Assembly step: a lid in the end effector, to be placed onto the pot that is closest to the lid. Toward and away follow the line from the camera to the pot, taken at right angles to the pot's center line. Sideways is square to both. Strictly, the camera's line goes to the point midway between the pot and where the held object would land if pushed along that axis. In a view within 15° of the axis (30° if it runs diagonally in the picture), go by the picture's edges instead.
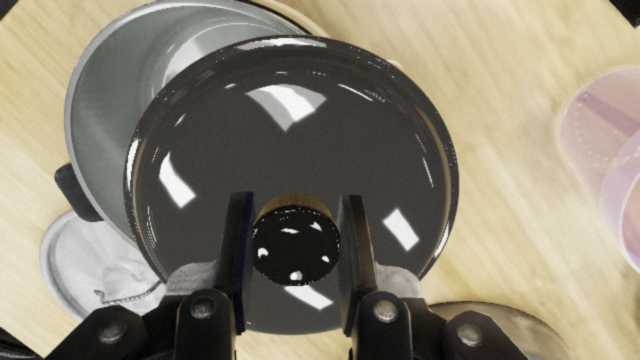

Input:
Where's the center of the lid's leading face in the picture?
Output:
(294, 206)
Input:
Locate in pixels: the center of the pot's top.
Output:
(216, 164)
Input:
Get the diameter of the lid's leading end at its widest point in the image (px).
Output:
333 px
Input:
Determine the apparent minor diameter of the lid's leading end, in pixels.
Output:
297 px
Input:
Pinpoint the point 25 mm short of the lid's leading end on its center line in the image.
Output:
(295, 243)
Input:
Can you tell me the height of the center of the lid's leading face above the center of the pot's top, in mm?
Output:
16.2 mm
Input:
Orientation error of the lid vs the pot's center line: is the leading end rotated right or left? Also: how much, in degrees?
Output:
Left, 5 degrees
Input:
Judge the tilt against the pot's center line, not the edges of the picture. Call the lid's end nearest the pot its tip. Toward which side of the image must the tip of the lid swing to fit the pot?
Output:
Right
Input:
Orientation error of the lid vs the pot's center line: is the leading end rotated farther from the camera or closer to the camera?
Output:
Farther
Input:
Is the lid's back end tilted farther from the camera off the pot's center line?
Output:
No
